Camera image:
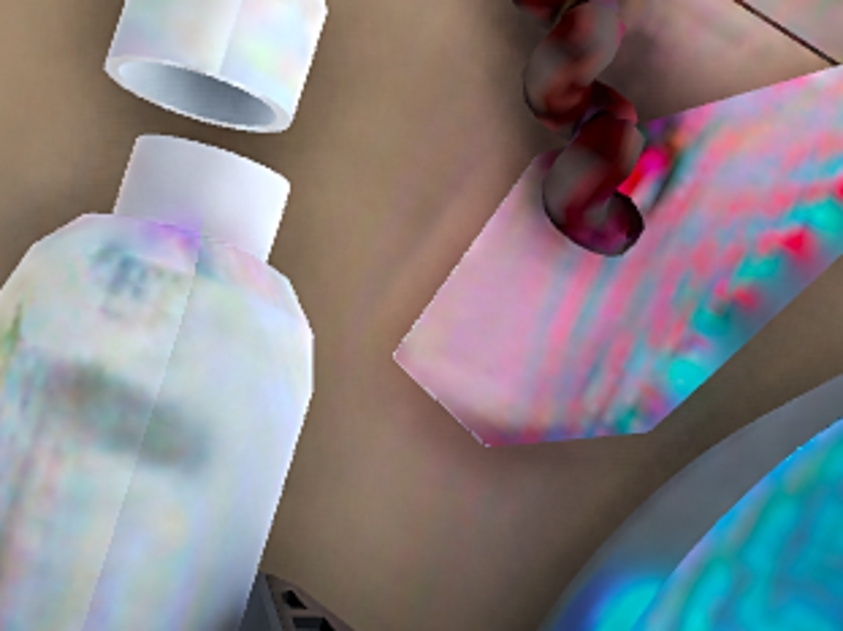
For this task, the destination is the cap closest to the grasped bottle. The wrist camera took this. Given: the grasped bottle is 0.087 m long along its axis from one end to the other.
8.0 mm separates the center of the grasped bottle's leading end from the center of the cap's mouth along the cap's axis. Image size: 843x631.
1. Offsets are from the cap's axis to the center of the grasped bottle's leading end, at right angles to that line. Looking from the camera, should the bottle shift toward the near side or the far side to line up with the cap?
Far side

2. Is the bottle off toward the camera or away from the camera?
toward the camera
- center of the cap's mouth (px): [197, 94]
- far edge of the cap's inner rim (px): [191, 114]
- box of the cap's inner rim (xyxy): [118, 61, 277, 126]
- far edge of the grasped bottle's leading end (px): [207, 177]
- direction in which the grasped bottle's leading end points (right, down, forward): [0.31, -0.94, 0.15]
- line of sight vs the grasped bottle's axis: 78.8°
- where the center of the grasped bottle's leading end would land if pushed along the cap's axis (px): [237, 87]
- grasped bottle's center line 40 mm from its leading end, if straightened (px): [83, 563]
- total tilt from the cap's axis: 1.7°
